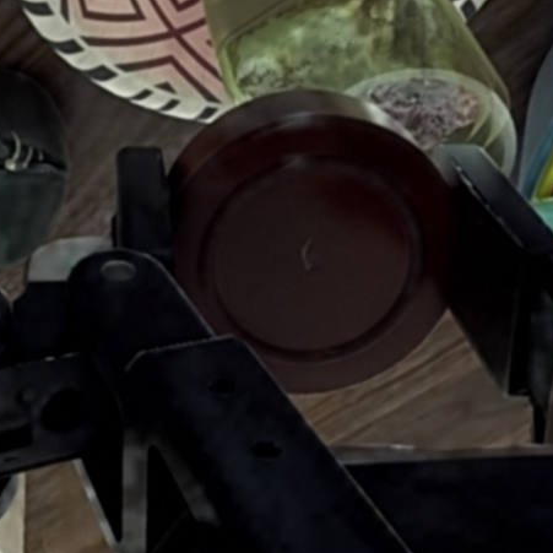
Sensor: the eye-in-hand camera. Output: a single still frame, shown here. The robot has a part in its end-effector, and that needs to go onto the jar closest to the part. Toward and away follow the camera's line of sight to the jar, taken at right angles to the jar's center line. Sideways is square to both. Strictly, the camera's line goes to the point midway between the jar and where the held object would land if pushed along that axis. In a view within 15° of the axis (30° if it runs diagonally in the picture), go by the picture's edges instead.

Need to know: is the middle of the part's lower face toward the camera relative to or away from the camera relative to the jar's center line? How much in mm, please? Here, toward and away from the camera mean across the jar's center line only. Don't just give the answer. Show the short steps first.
Leading end at (295, 226), jar at (402, 165)
Gap along the axis ≈ 15.8 mm
Pushed straight on, it lands at (277, 167)
Its miss has a component of 41.1 px toward the camera
Scale that way ≈ 4.66 px/mm
Offset = 41.1 / 4.66 = 8.8 mm
Answer: Toward, 8.8 mm
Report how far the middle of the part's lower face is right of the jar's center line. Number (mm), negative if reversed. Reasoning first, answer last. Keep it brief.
Leading end at (295, 226), jar at (402, 165)
Gap along the axis ≈ 15.8 mm
Pushed straight on, it lands at (277, 167)
Its miss has a component of 116.4 px left
Scale that way ≈ 6.02 px/mm
Offset = 116.4 / 6.02 = 19.3 mm
Answer: -19.3
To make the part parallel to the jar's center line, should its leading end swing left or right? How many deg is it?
Right, 4°
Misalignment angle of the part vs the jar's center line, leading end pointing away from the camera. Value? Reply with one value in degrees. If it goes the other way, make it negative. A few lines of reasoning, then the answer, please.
If it were straight, the part would be seen about 41° from end-on
It's seen about 28° from end-on
Its tail end leans 41 - 28 = 13° toward the camera, so its leading end points away from the camera
Answer: +13
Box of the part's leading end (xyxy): [154, 89, 438, 351]
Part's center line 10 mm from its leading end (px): (308, 256)
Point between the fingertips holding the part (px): (288, 201)
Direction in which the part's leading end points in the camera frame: [-0.01, -0.32, 0.95]
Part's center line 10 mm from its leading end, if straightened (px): (309, 269)
